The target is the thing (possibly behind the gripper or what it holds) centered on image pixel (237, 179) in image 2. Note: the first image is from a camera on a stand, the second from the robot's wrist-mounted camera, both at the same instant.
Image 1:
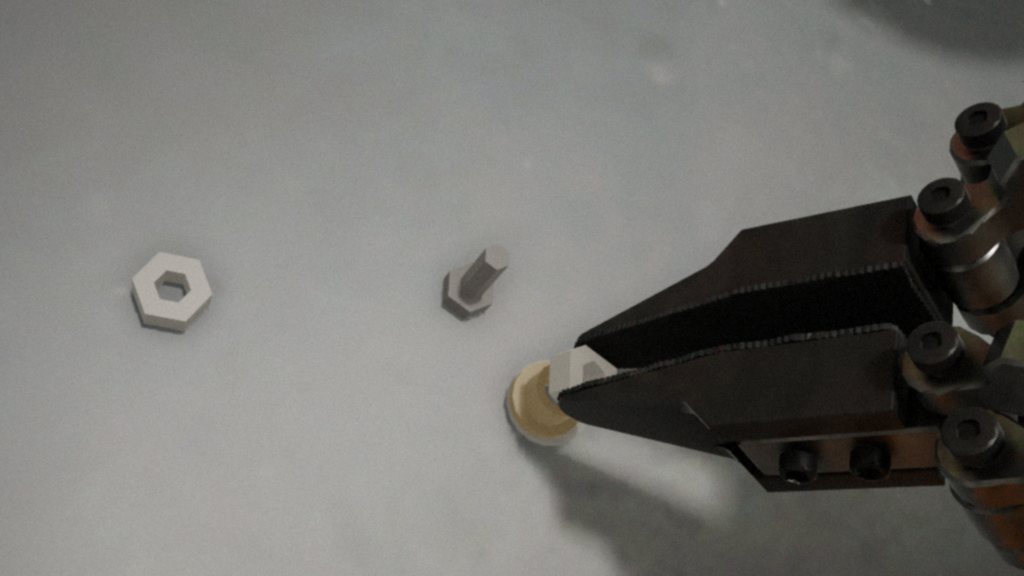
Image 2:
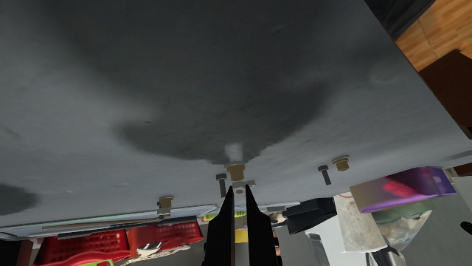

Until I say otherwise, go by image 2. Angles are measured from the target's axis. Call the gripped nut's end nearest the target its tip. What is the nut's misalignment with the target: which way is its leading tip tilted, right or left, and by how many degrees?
Right, 7 degrees

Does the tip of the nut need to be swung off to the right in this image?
No.

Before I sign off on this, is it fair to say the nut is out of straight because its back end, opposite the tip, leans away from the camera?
No

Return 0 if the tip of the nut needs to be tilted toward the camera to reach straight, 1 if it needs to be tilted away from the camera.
0

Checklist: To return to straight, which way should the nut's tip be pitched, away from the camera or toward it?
The tip should be pitched 21° toward the camera.
